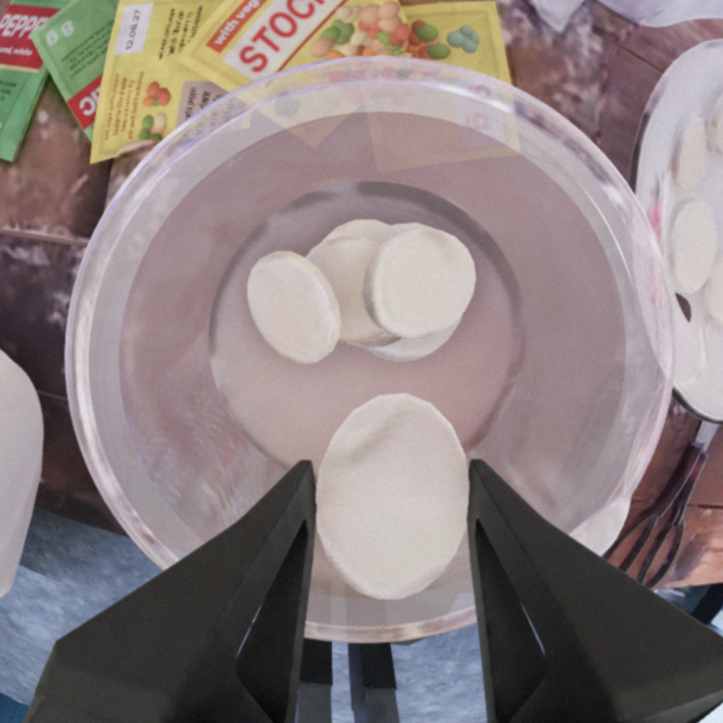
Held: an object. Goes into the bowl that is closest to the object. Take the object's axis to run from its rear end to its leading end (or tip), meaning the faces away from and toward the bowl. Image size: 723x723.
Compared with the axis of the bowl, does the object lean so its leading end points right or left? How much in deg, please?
right, 10 deg
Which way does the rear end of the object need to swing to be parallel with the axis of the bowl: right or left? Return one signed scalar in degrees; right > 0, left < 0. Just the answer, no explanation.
10
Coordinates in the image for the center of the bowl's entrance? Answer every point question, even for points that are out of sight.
(391,421)
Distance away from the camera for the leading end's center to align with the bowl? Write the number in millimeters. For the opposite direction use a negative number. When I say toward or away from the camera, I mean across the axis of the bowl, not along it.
-21.0
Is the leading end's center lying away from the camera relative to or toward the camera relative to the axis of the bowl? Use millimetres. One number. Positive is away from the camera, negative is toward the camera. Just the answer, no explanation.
21.0
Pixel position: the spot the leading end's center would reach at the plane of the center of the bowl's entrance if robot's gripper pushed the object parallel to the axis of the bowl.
(389,491)
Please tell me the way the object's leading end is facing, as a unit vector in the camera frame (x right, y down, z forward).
[0.10, -0.24, 0.97]
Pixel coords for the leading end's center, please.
(391,503)
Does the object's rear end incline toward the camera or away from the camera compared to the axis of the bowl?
toward
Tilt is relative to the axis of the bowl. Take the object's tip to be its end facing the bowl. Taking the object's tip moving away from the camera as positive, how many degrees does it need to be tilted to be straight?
-7°
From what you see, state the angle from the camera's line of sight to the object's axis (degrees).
31 deg
